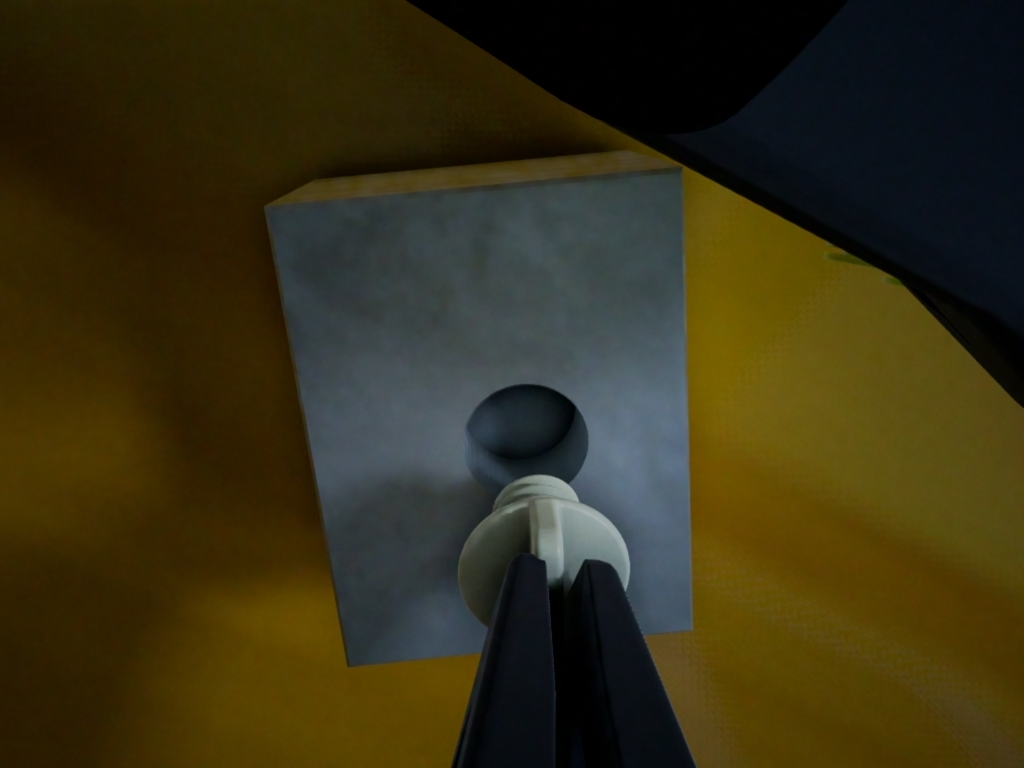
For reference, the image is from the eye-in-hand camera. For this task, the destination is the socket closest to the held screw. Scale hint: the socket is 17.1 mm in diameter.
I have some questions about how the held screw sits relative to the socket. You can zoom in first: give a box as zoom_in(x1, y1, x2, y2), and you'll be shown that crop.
zoom_in(400, 350, 730, 680)
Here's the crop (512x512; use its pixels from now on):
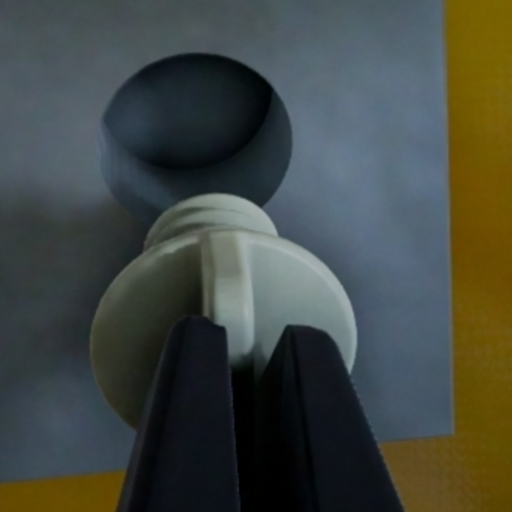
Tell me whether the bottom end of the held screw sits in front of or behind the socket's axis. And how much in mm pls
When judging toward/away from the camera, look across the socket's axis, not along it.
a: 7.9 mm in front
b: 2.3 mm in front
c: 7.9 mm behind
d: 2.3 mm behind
c
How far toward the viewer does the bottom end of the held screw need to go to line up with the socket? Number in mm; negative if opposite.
7.9
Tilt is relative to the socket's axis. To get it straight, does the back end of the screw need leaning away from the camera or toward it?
Toward the camera
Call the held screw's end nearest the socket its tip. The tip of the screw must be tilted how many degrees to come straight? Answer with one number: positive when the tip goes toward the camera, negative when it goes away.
-4°
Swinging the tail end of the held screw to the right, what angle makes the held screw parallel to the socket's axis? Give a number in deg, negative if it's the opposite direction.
1
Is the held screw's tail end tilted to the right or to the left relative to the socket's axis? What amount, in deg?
Left, 1°
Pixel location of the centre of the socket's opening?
[195, 145]
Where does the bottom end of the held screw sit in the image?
[212, 244]
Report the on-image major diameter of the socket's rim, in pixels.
196 px
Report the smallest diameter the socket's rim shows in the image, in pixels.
180 px
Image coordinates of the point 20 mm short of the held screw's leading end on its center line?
[232, 387]
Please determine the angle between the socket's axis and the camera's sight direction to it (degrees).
23°
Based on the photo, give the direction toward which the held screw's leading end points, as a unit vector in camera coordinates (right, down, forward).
[-0.05, -0.39, 0.92]
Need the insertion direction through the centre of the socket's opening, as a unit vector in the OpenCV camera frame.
[-0.05, -0.32, 0.95]
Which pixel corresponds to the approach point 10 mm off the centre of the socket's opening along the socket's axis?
[203, 193]
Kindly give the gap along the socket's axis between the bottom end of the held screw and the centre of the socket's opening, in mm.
3.5 mm
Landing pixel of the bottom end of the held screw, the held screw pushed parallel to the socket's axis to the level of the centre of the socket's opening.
[208, 225]
